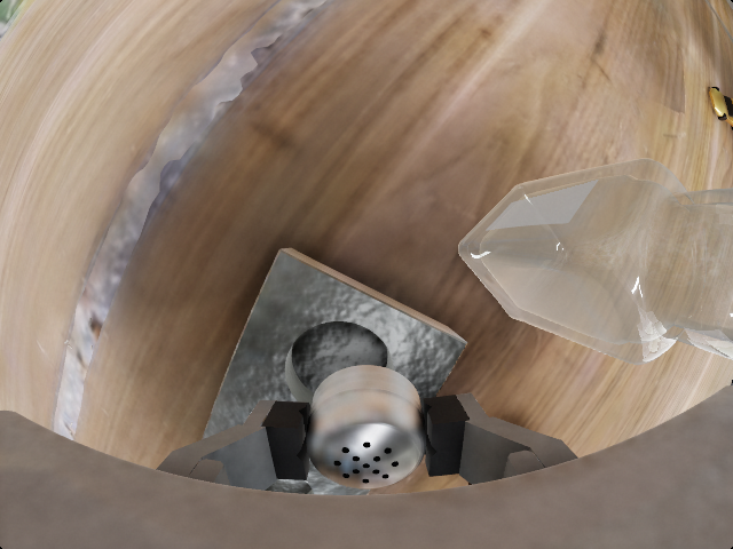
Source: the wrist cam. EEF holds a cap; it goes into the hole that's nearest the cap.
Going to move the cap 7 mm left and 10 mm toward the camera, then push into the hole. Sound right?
No. Swing the cap's tail end 5 degrees right and 8 degrees toward the camera, pivoting on its leading end. Then make that move, and slide it straight in.

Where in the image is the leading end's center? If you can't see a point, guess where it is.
(366, 410)

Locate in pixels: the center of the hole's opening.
(339, 373)

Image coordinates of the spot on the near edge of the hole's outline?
(335, 321)

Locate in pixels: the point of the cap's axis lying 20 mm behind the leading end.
(366, 458)

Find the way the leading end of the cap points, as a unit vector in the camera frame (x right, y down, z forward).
[0.00, -0.24, 0.97]

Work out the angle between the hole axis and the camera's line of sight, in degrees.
24 degrees

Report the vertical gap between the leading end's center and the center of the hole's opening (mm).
6 mm

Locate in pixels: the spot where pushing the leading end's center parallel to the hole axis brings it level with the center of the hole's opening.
(364, 401)
